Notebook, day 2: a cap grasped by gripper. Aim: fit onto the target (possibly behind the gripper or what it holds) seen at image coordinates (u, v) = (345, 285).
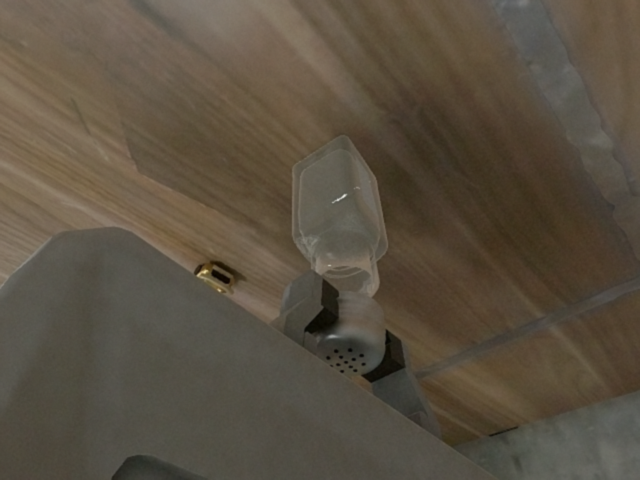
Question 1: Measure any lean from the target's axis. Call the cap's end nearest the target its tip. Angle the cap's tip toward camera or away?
toward
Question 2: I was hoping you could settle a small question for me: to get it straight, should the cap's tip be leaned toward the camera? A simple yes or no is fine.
Yes
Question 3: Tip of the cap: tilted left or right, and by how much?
Right by 4°
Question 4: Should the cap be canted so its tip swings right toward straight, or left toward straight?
Left
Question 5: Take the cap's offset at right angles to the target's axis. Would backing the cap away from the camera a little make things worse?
Yes
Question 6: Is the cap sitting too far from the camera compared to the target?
Yes
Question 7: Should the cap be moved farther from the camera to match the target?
No
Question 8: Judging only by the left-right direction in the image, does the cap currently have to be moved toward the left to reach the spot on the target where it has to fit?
No
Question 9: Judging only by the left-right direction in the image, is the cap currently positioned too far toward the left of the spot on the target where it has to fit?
Yes
